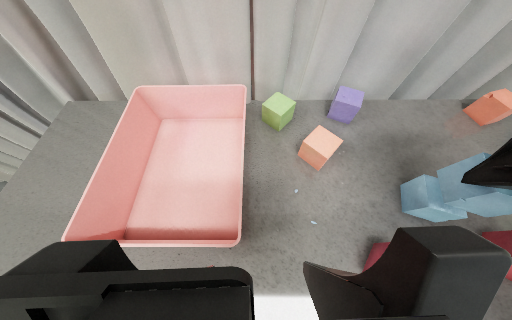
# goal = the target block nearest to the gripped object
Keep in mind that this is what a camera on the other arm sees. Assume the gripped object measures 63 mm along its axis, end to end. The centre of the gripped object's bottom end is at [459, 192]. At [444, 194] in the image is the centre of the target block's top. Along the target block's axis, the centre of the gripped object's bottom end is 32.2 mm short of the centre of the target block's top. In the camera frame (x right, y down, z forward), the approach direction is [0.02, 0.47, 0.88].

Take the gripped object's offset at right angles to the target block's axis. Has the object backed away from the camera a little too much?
No
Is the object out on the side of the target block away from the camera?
No
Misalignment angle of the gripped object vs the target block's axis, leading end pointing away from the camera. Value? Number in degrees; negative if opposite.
-5
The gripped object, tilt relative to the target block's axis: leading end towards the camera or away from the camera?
towards
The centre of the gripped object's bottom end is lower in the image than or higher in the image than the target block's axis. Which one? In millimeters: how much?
2.9 mm lower
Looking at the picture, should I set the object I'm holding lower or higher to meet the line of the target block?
higher
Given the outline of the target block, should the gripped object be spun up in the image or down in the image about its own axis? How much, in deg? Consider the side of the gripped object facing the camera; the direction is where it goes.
0°
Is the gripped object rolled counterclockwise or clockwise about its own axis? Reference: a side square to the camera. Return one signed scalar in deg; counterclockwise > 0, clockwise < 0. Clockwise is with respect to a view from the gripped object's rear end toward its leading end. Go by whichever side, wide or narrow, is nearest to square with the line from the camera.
-32
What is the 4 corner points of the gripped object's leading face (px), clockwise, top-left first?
[436, 170], [474, 182], [485, 217], [443, 203]
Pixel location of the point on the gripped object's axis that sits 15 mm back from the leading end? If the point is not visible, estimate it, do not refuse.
[470, 189]
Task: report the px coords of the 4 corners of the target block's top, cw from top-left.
[423, 174], [460, 183], [468, 218], [428, 207]
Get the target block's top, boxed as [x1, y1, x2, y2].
[423, 174, 468, 218]
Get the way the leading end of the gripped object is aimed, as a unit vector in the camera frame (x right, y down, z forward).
[-0.07, 0.46, 0.88]
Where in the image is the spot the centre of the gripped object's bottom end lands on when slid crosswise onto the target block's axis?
[464, 189]
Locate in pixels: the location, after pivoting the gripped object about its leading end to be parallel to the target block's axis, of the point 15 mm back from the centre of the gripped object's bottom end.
[469, 189]
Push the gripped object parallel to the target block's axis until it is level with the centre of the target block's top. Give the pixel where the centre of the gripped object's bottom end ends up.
[440, 198]
